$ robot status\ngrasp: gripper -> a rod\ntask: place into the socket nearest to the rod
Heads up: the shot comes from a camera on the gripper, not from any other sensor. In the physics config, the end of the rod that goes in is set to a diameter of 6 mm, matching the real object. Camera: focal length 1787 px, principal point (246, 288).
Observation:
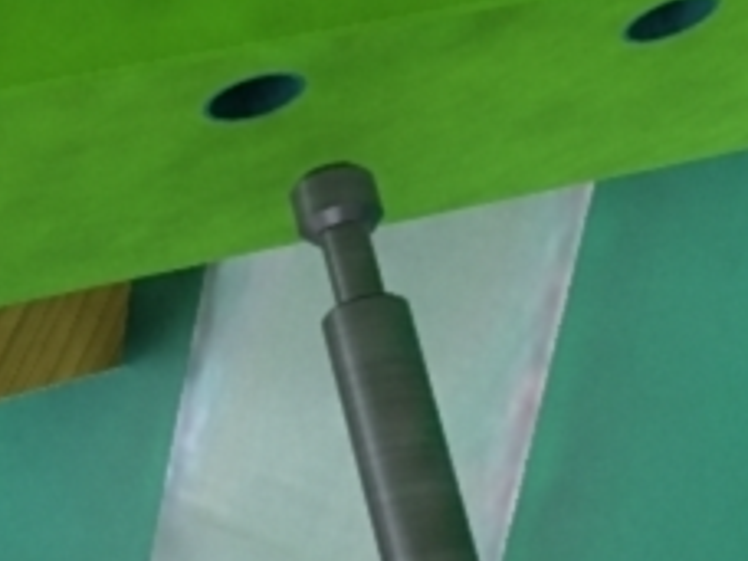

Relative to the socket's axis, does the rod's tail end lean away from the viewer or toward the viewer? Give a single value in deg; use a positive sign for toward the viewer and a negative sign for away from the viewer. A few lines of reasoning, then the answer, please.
If it were straight, the rod would be seen about 71° from end-on
It's seen about 66° from end-on
Its tail end leans 71 - 66 = 5° toward the viewer, so its leading end points away from the viewer
So: 5

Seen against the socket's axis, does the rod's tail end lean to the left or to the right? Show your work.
Leading end at (329, 177)
20 mm back along its center line: (401, 454)
If it were straight, that would be at (416, 456)
The difference has a component of 13.3 px to the left
At about 15.61 px/mm, that's 13.3 / 15.61 = 0.9 mm
Its tail end leans asin(0.9 / 20) = 3° that way, so its leading end points to the right
So: left

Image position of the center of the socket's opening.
(254, 97)

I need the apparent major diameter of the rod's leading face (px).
88 px

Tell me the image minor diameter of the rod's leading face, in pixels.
36 px

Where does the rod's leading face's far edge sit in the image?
(333, 194)

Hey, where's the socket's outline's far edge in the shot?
(260, 114)

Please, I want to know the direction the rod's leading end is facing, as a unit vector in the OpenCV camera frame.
[-0.21, -0.91, 0.37]

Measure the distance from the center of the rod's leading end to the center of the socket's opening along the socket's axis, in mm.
7.1 mm

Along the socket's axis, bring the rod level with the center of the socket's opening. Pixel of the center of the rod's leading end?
(299, 84)
